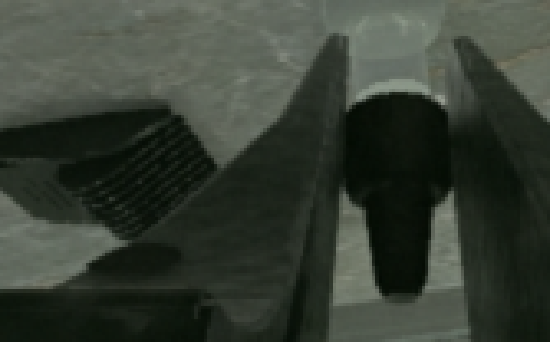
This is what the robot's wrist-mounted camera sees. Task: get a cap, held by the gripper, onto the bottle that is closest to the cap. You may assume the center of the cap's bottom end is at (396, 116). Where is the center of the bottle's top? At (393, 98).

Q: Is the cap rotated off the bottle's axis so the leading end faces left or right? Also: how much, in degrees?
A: 4° right
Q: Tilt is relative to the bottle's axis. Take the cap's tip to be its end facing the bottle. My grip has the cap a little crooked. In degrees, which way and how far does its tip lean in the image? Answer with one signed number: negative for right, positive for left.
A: -4°
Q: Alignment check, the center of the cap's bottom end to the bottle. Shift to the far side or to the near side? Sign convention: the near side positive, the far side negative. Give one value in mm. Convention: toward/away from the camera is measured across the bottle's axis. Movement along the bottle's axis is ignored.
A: -4.7
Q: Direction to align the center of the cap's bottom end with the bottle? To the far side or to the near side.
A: Far side
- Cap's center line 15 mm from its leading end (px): (399, 217)
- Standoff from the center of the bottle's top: 5.4 mm
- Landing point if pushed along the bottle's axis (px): (392, 83)
